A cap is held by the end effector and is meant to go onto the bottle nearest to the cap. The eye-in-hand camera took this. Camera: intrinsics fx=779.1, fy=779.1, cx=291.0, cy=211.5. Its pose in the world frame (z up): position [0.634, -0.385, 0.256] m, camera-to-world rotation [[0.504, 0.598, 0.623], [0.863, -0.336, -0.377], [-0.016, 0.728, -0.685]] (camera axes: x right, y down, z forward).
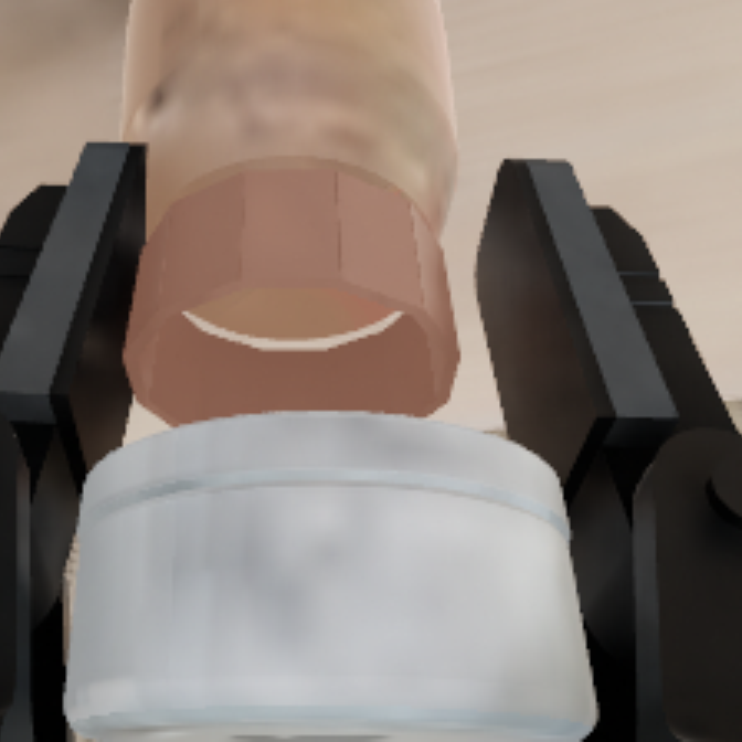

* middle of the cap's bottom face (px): (320, 503)
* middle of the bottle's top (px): (291, 381)
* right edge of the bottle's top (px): (460, 383)
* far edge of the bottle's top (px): (293, 458)
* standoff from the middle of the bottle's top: 14.6 mm
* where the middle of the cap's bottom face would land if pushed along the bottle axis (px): (318, 361)

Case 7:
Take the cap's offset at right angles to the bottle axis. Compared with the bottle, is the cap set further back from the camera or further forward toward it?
Further forward

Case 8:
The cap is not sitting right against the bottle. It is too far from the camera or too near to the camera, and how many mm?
Too near to the camera, by 3.9 mm.

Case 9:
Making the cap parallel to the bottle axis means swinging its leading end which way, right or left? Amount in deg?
0 degrees

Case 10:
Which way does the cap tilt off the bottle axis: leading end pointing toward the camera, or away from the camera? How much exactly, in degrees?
toward, 6 degrees

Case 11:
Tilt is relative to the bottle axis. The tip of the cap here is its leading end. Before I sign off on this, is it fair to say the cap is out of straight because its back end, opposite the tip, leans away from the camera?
Yes

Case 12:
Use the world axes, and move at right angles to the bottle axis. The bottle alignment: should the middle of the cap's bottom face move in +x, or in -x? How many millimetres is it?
+x, 2.0 mm

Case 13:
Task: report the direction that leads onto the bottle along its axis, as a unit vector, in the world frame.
[0.00, 0.00, -1.00]

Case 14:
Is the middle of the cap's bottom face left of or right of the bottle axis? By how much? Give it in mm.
right, 2.8 mm

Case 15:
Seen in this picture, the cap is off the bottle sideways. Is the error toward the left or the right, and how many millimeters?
Toward the right, 2.8 mm

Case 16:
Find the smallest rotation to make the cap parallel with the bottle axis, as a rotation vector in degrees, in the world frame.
[-3, -5, 0]

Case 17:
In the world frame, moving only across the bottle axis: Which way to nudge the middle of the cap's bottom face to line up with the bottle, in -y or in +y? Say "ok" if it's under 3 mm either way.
-y
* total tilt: 6 degrees
